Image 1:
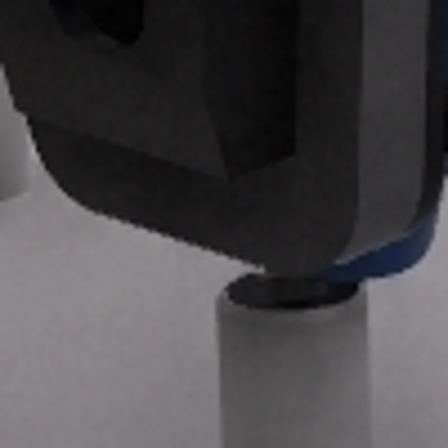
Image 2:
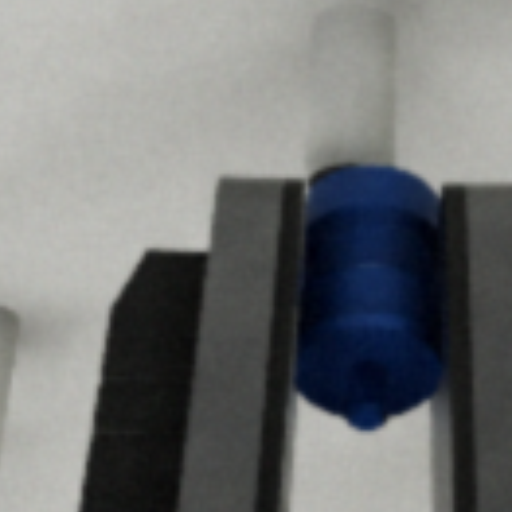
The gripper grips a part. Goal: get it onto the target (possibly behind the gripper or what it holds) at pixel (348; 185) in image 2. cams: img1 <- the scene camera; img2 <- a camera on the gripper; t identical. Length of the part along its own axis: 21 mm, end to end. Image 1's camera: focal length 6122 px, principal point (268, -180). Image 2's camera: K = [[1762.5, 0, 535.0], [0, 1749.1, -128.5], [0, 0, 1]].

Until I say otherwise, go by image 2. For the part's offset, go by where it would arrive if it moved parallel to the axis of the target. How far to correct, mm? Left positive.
2.0 mm
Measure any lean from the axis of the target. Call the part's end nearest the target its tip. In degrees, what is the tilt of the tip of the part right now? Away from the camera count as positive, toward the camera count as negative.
+14.9°
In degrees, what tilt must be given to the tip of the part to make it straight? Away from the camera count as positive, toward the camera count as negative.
-14.9°
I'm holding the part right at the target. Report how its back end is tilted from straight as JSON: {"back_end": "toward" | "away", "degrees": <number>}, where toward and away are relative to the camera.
{"back_end": "toward", "degrees": 14.9}
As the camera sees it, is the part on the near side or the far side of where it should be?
the near side
